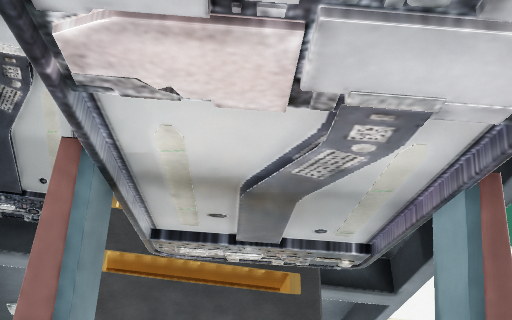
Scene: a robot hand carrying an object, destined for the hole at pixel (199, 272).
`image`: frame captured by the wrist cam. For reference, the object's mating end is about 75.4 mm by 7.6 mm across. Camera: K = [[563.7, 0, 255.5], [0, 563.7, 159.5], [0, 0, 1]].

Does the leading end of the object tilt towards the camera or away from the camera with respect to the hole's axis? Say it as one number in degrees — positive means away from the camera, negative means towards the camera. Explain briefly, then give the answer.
Leading end at (257, 253)
50 mm back along its center line: (267, 217)
If it were straight, that would be at (297, 175)
The difference has a component of 44.9 px towards the camera
At about 2.85 px/mm, that's 44.9 / 2.85 = 15.8 mm
Its back end leans asin(15.8 / 50) = 18° that way, so its leading end points away from the camera
So: 18

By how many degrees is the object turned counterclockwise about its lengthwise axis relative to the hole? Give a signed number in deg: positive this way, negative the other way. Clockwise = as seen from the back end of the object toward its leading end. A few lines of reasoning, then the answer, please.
Across its leading end, its midline runs from (165, 247) to (348, 260)
Matched to the hole, that would run from (165, 247) to (348, 260)
So it's rolled about 0°
So: 0

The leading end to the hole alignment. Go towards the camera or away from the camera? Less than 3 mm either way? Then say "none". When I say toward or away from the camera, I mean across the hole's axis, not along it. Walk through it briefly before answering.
Leading end at (257, 253), hole at (199, 272)
Gap along the axis ≈ 35.9 mm
Pushed straight in, it lands at (237, 293)
Its miss has a component of 4.9 px towards the camera
Scale that way ≈ 2.25 px/mm
Offset = 4.9 / 2.25 = 2.2 mm
So: none

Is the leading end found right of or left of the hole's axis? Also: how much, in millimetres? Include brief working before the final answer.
Leading end at (257, 253), hole at (199, 272)
Gap along the axis ≈ 35.9 mm
Pushed straight in, it lands at (237, 293)
Its miss has a component of 43.2 px right
Scale that way ≈ 2.44 px/mm
Offset = 43.2 / 2.44 = 17.7 mm
So: 17.7 mm right

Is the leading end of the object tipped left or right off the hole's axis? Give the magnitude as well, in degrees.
4° right

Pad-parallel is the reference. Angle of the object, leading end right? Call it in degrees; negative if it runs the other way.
-1

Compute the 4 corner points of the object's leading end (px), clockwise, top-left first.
(167, 237), (348, 250), (348, 270), (164, 257)

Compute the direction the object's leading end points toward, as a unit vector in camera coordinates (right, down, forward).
[-0.05, 0.35, 0.93]
